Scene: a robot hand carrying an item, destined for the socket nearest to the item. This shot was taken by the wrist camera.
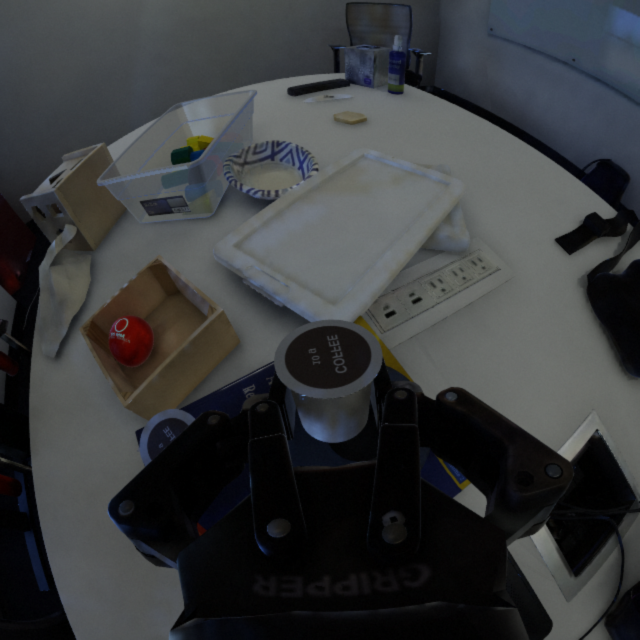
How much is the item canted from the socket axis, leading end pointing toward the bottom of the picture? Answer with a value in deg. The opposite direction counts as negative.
19

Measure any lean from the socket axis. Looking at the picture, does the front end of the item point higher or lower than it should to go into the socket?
lower

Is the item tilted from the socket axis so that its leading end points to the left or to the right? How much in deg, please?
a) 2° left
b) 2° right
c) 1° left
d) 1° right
b

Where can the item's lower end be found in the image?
(334, 413)

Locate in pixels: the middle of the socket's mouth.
(358, 428)

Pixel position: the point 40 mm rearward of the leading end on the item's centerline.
(328, 364)

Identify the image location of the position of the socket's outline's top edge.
(357, 396)

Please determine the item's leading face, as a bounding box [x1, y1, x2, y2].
[300, 387, 368, 443]

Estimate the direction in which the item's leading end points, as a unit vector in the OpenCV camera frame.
[0.09, 0.77, 0.63]

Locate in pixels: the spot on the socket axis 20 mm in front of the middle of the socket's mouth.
(360, 421)

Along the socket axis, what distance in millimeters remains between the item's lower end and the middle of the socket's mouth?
Hard to tell when looking along the axis: about 33 to 55 mm. A look from the side would settle it.

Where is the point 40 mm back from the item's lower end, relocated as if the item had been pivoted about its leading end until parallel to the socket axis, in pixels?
(332, 389)

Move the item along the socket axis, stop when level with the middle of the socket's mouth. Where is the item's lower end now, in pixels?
(335, 428)

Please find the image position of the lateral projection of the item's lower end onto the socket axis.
(362, 413)

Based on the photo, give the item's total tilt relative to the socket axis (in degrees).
19°
